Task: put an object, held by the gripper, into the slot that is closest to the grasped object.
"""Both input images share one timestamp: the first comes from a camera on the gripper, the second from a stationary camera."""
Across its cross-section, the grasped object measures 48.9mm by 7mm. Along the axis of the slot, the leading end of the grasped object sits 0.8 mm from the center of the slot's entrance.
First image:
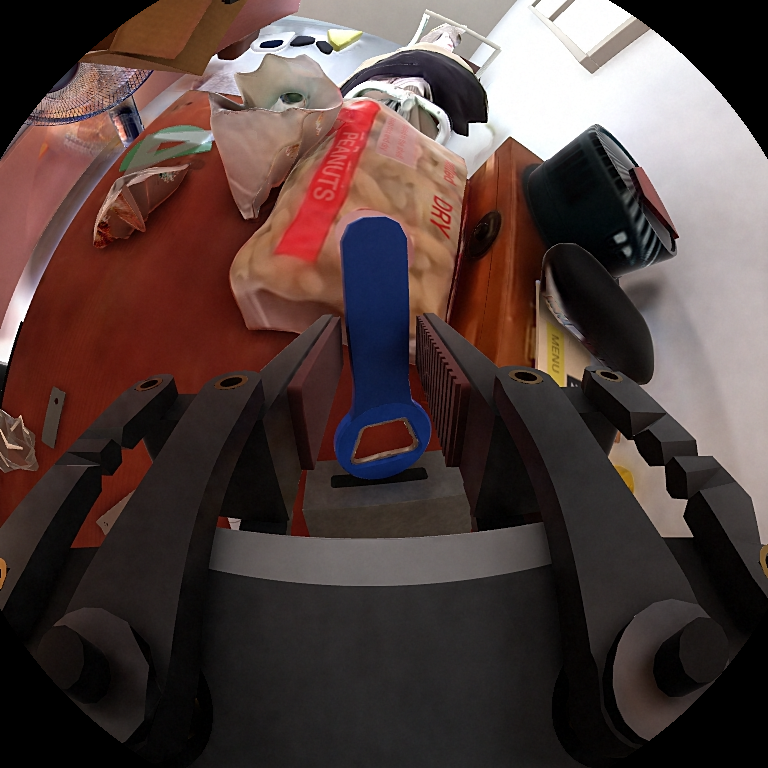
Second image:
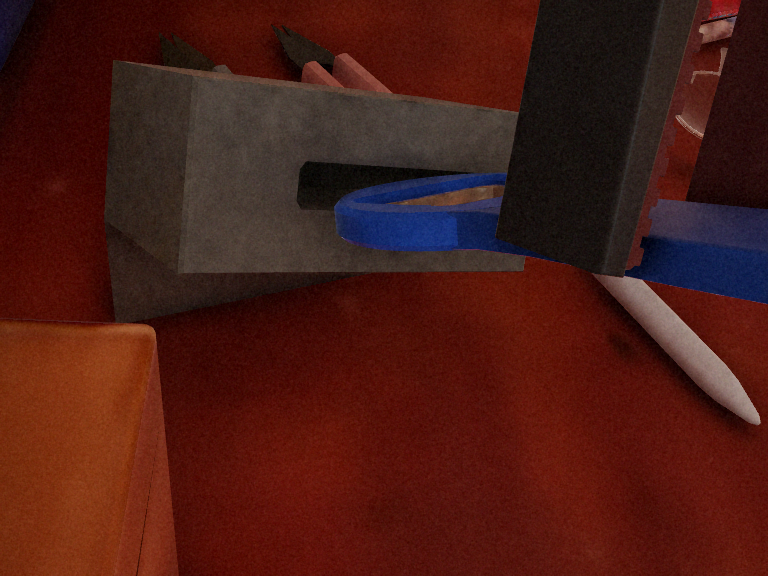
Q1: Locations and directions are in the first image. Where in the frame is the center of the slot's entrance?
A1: (379, 477)
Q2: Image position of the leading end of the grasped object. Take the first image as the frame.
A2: (385, 474)
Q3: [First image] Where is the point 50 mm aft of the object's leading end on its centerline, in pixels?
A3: (381, 396)
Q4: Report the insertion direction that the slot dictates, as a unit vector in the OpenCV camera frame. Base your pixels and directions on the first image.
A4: [0.03, 0.91, 0.41]
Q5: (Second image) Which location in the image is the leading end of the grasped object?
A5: (389, 197)
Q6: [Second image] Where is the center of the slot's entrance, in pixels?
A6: (402, 190)
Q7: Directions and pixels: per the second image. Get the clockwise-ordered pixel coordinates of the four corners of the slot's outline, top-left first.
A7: (300, 160), (496, 174), (490, 216), (295, 209)
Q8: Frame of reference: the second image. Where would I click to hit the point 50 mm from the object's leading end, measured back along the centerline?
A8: (547, 220)
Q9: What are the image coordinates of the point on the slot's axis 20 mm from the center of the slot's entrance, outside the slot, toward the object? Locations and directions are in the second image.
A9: (454, 207)
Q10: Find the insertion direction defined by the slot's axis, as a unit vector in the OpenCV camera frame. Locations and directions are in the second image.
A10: [-0.52, -0.26, 0.82]
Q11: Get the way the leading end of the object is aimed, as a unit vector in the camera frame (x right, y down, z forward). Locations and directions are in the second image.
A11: [-0.55, -0.16, 0.82]
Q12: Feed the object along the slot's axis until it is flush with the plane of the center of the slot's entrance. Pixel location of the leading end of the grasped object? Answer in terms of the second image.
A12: (387, 197)
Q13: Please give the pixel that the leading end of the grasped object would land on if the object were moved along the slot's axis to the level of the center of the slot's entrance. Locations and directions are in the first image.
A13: (385, 475)
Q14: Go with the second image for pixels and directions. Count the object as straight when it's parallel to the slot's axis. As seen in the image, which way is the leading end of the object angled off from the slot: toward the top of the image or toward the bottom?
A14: bottom
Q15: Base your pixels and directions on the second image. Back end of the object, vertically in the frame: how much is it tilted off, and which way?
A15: 6°, up
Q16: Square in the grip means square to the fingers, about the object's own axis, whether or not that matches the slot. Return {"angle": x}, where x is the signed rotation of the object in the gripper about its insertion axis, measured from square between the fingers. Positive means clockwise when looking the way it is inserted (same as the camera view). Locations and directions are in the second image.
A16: {"angle": -17}
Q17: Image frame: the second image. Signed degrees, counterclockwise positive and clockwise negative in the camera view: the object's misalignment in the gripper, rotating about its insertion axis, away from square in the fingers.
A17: 17°
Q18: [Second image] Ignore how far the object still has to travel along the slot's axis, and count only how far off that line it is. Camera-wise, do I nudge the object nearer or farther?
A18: farther
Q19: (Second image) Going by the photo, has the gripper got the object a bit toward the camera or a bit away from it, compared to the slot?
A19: A bit toward the camera, 3 mm.
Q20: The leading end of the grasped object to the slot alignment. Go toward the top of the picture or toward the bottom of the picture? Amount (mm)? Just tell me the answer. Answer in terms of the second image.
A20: up, 2 mm
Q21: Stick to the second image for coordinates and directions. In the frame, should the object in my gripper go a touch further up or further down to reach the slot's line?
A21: up
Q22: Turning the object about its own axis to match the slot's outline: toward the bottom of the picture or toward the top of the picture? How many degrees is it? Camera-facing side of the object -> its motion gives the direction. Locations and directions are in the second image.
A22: up, 11°
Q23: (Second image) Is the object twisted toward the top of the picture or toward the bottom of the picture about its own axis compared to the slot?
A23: down
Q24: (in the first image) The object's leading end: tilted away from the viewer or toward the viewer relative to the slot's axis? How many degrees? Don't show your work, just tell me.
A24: away, 6°
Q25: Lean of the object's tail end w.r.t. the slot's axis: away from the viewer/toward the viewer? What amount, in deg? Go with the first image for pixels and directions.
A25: toward, 6°
